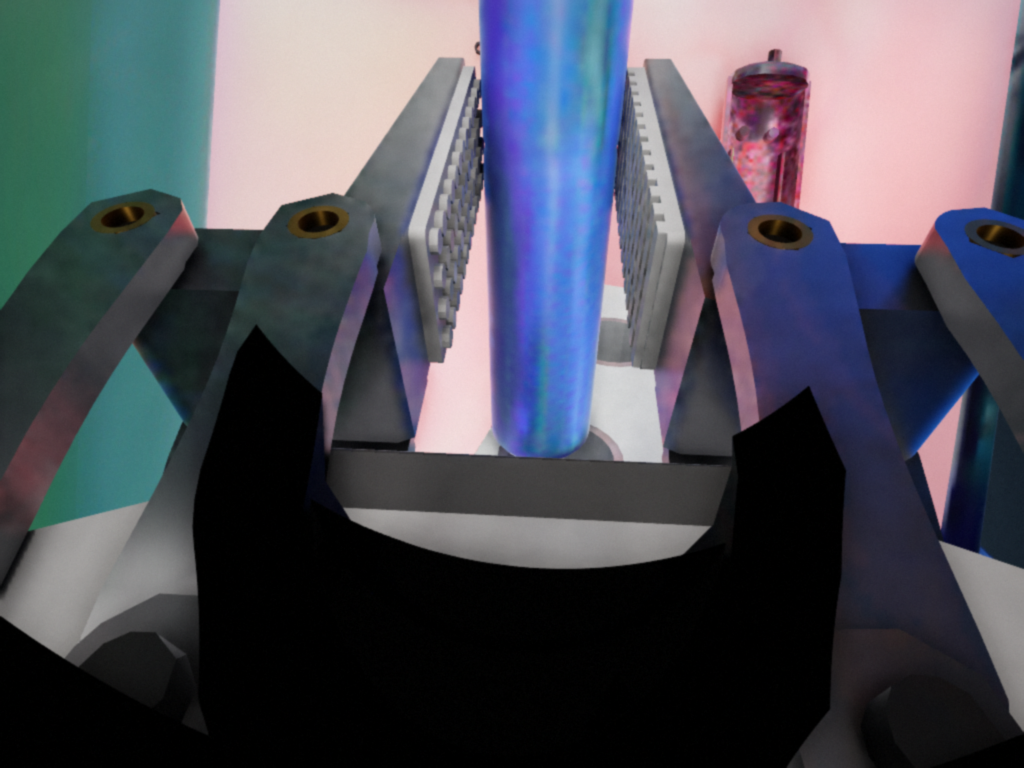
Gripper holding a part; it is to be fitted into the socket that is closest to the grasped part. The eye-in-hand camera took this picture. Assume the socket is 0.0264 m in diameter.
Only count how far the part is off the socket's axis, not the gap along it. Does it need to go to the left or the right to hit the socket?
right

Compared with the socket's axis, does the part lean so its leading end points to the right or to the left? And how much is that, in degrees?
right, 1°

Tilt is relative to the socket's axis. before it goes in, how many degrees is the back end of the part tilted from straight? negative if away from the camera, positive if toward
+2°

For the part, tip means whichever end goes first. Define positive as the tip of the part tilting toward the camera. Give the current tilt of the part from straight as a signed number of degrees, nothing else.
-2

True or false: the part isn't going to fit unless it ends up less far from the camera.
True

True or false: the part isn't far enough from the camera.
False

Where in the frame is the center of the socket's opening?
[560, 457]

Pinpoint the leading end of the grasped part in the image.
[540, 432]

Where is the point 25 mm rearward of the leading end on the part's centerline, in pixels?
[543, 351]

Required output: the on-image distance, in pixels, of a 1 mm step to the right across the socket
4.0

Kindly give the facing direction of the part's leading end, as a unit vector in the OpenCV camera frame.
[0.00, 0.79, 0.61]

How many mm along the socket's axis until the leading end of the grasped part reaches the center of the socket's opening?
2 mm

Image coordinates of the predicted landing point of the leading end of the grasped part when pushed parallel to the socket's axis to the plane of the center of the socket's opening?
[539, 438]
